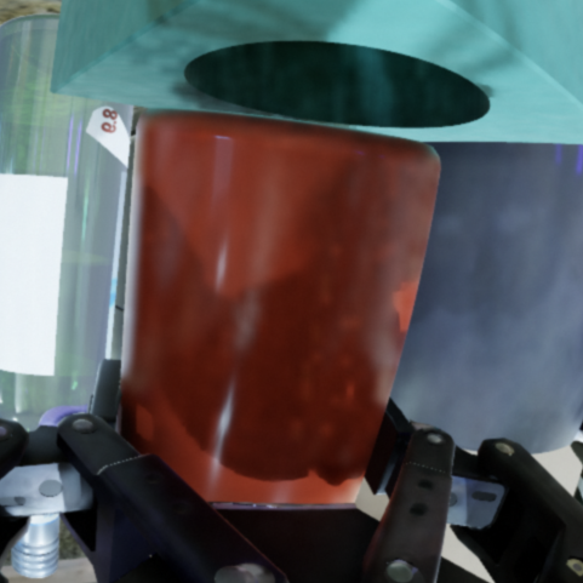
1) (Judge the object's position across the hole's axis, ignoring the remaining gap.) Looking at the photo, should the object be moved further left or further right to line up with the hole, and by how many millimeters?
Further right, 10.2 mm
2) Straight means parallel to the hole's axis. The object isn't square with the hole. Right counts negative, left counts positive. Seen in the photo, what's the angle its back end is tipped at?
2°
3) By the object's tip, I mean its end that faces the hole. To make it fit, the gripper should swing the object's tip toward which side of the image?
Left
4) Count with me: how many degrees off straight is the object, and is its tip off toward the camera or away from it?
11 degrees, toward the camera.
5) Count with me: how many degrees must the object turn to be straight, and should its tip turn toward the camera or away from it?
11 degrees, away from the camera.
